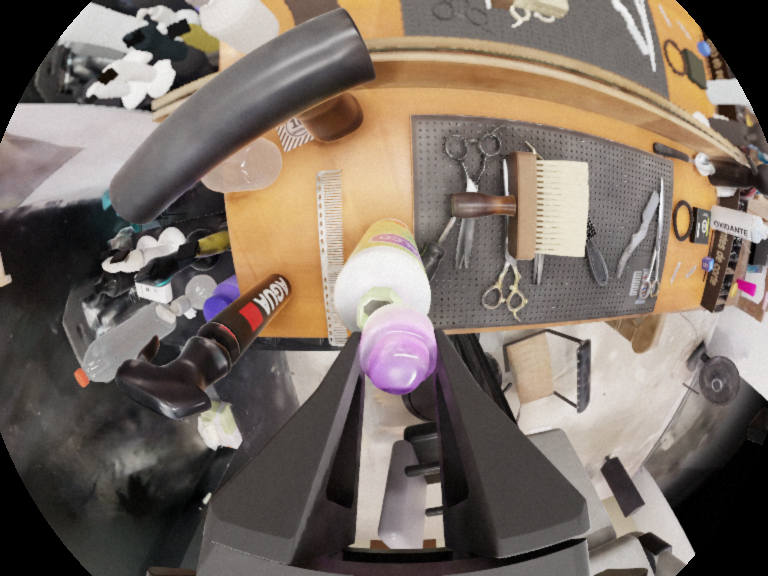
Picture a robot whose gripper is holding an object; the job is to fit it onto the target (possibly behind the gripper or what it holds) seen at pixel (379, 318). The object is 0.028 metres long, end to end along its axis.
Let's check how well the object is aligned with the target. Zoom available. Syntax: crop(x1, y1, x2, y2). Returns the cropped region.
crop(310, 250, 460, 400)
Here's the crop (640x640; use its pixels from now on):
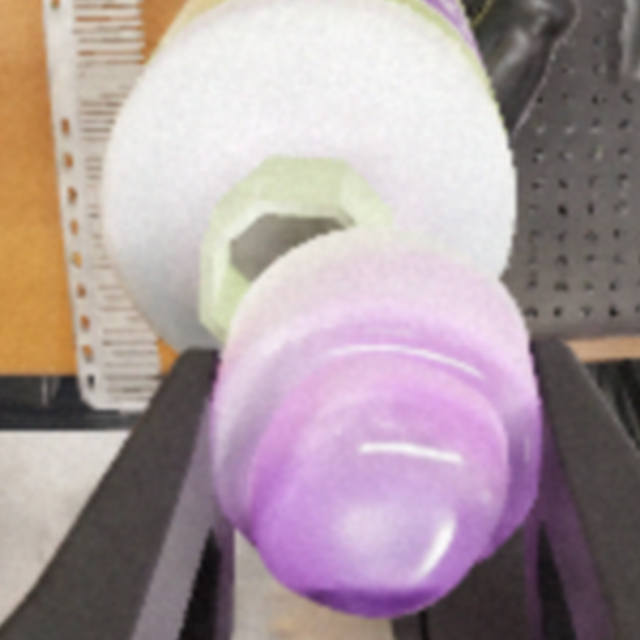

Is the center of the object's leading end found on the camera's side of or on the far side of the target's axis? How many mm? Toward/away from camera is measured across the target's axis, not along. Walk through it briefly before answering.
Leading end at (377, 360), target at (295, 292)
Gap along the axis ≈ 20.3 mm
Pushed straight on, it lands at (376, 267)
Its miss has a component of 30.5 px towards the camera
Scale that way ≈ 8.4 px/mm
Offset = 30.5 / 8.4 = 3.6 mm
=> 3.6 mm to the camera's side

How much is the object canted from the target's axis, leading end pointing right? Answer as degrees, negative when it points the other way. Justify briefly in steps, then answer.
Leading end at (377, 360)
20 mm back along its center line: (374, 484)
If it were straight, that would be at (378, 486)
The difference has a component of 4.5 px left
At about 12.99 px/mm, that's 4.5 / 12.99 = 0.3 mm
Its rear end leans asin(0.3 / 20) = 1° that way, so its leading end points right
=> +1
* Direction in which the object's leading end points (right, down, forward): [0.06, -0.33, 0.94]
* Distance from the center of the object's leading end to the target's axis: 9.3 mm
